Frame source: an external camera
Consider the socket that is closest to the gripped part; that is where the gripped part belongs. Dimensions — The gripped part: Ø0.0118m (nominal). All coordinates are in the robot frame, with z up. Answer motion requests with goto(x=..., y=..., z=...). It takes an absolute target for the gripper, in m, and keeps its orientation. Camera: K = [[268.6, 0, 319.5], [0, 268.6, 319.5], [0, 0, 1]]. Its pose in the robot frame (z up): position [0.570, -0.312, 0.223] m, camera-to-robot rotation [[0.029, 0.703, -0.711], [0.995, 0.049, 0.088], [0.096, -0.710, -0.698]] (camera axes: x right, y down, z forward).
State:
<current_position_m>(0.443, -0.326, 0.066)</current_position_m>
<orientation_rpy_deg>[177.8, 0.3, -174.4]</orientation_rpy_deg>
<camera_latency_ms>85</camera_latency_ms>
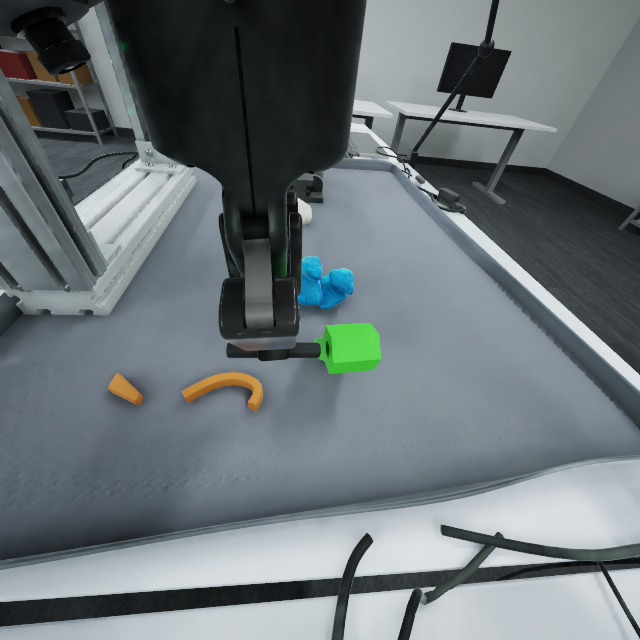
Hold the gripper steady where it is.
goto(x=0.443, y=-0.326, z=0.066)
